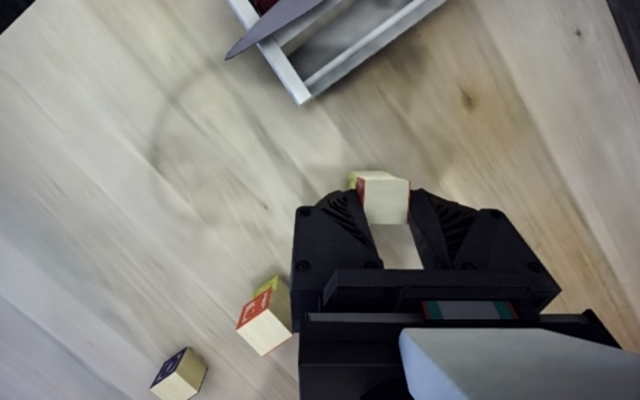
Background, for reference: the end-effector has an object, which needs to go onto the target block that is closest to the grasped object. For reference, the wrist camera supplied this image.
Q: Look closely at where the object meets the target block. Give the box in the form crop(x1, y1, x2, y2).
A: crop(330, 150, 430, 250)
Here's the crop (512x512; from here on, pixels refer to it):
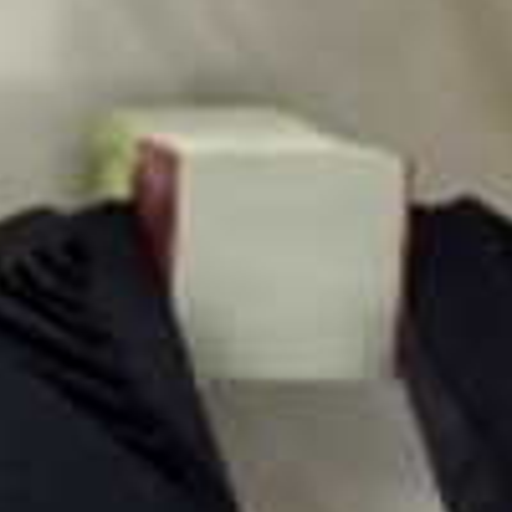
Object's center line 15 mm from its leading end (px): (261, 252)
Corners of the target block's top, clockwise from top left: (128, 136), (334, 135), (320, 326), (121, 329)
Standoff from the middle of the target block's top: 3.8 mm
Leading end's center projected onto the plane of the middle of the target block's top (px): (230, 231)
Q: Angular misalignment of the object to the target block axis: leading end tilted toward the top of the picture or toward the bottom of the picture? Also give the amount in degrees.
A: 6 deg down
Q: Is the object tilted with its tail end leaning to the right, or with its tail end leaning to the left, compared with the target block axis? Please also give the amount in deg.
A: 2 deg left
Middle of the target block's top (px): (226, 233)
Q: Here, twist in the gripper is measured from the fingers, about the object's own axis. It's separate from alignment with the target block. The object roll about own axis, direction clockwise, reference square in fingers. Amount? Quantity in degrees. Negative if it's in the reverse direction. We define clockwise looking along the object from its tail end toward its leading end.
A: 0
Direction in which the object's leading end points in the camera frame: [-0.03, -0.14, 0.99]
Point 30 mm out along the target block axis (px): (284, 288)
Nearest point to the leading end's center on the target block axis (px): (232, 239)
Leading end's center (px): (236, 237)
